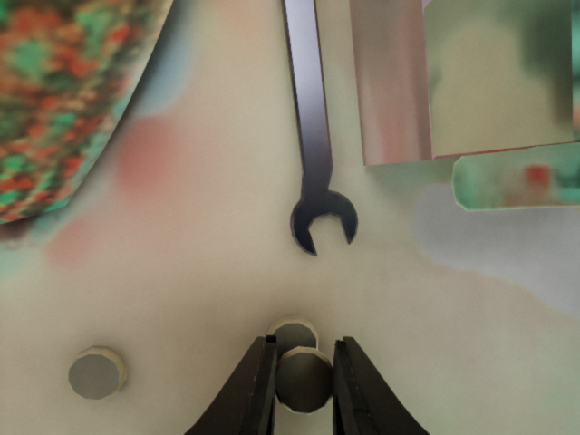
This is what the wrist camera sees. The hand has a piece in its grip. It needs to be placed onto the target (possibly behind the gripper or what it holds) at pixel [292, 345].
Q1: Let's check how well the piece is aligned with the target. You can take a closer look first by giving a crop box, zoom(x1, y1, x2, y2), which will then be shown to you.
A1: zoom(230, 300, 360, 430)
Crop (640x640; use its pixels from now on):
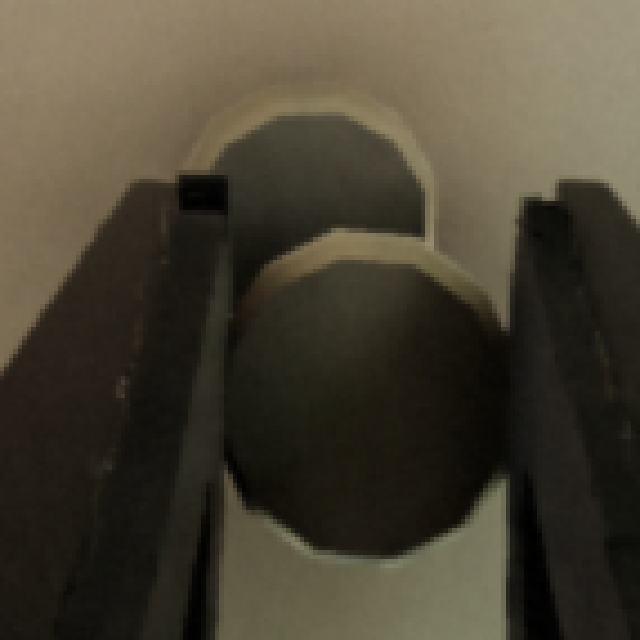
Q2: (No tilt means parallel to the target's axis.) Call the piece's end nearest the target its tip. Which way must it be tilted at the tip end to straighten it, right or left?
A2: left
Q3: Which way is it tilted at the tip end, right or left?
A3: right
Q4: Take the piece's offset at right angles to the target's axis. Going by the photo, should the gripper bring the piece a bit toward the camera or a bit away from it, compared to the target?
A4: A bit toward the camera, 2.1 mm.
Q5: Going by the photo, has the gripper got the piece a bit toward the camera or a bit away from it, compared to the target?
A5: A bit away from the camera, 2.1 mm.
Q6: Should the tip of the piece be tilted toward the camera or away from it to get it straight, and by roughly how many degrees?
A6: Toward the camera, 15.6°
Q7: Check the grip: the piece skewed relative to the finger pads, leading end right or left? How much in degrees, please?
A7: 0.0°
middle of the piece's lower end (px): [365, 380]
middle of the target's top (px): [309, 226]
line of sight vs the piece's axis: 15.8°
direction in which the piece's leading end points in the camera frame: [0.03, 0.14, 0.99]
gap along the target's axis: 14.2 mm
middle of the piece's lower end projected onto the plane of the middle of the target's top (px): [336, 253]
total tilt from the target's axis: 16.0°
